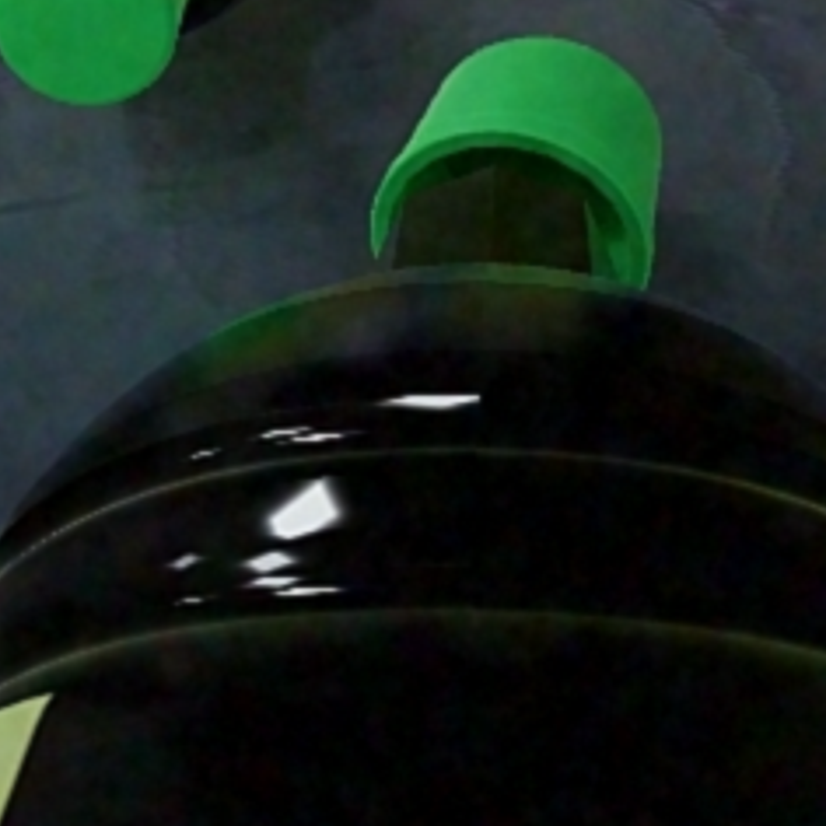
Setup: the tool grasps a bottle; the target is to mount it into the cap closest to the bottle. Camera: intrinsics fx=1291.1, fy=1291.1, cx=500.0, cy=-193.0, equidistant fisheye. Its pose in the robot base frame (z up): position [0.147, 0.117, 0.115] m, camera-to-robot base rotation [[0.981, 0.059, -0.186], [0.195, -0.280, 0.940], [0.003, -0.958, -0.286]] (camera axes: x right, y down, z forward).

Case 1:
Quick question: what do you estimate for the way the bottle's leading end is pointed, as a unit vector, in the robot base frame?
[-0.18, 0.98, -0.09]

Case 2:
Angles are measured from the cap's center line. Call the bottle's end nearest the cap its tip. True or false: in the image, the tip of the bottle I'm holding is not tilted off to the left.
False

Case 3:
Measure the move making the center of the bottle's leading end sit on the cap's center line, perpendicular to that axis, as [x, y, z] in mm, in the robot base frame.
[0.2, 0.0, -1.6]

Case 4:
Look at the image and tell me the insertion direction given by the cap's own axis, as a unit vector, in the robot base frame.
[0.00, 1.00, -0.01]

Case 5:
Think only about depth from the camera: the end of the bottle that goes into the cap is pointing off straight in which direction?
Away from the camera

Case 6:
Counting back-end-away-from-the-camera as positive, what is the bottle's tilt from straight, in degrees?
-7 degrees

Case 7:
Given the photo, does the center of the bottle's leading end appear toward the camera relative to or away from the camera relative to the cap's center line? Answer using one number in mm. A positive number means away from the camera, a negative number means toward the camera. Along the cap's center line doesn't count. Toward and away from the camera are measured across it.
-1

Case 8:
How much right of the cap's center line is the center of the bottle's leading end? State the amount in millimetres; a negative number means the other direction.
-1
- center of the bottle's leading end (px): x=493, y=272
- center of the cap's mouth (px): x=507, y=251
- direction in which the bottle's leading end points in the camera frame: [0.01, -0.20, 0.98]
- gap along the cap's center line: 6 mm
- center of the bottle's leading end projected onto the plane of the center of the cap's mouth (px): x=505, y=239
